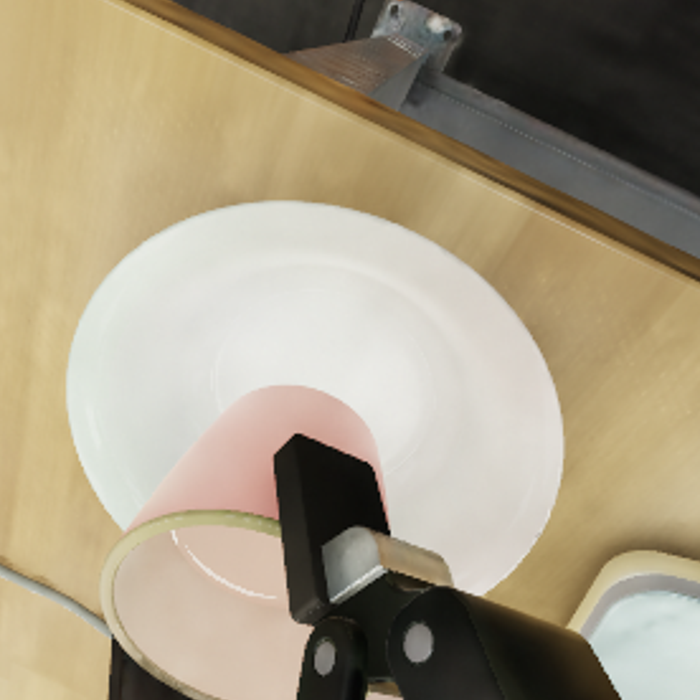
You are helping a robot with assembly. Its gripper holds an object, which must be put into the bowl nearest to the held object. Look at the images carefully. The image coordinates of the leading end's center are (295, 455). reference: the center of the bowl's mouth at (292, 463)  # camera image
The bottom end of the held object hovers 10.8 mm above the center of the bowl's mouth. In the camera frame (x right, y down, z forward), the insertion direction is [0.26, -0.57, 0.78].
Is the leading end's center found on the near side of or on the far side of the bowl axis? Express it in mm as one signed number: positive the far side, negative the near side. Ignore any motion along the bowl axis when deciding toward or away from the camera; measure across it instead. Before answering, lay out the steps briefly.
Leading end at (295, 455), bowl at (292, 463)
Gap along the axis ≈ 10.8 mm
Pushed straight in, it lands at (302, 436)
Its miss has a component of 29.1 px to the near side
Scale that way ≈ 2.56 px/mm
Offset = 29.1 / 2.56 = 11.4 mm
Answer: -11.4
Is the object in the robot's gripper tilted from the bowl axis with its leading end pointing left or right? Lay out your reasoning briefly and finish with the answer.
Leading end at (295, 455)
50 mm back along its center line: (257, 576)
If it were straight, that would be at (247, 571)
The difference has a component of 11.4 px right
At about 4.23 px/mm, that's 11.4 / 4.23 = 2.7 mm
Its tail end leans asin(2.7 / 50) = 3° that way, so its leading end points left
Answer: Left
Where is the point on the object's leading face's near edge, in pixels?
(322, 388)
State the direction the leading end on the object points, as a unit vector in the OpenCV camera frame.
[0.21, -0.59, 0.78]
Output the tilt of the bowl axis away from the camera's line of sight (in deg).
37
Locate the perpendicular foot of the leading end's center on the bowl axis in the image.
(284, 482)
